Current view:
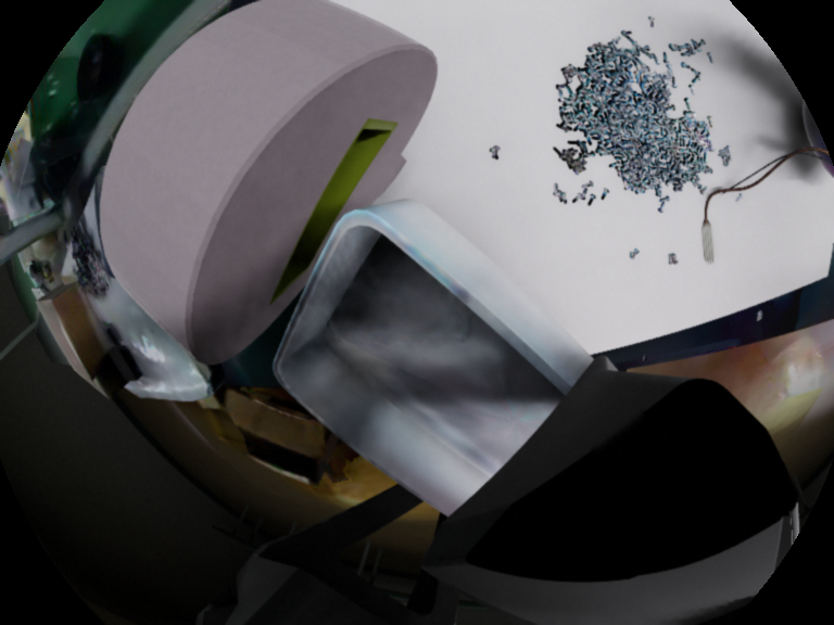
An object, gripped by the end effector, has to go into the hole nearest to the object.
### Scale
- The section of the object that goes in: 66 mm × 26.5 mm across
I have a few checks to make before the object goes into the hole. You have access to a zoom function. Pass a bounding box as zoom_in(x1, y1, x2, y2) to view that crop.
zoom_in(90, 50, 580, 540)
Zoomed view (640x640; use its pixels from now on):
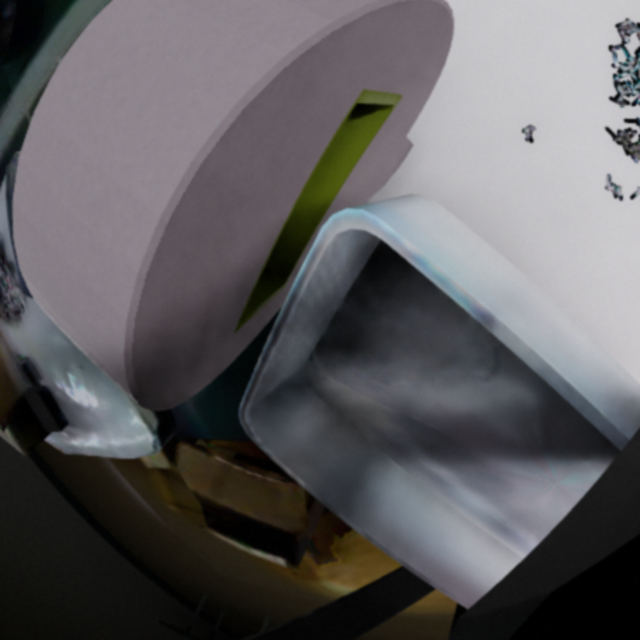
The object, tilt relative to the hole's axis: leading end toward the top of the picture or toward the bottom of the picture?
up
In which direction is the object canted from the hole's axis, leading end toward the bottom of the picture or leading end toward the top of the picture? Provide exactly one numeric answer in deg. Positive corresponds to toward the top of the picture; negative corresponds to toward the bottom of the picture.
4.3
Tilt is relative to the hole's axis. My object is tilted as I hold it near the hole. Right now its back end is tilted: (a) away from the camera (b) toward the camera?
b
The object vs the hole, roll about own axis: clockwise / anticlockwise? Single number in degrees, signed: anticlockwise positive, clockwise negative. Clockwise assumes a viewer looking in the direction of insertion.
0.3
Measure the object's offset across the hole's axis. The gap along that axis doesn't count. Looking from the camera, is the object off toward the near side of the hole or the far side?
Near side
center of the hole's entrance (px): (309, 214)
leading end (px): (307, 311)
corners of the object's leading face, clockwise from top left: (333, 205), (404, 190), (296, 367), (235, 416)
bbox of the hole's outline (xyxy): [238, 103, 395, 324]
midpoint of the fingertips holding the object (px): (569, 495)
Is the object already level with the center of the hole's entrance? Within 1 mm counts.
no
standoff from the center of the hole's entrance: 17 mm
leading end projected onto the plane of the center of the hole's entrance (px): (248, 268)
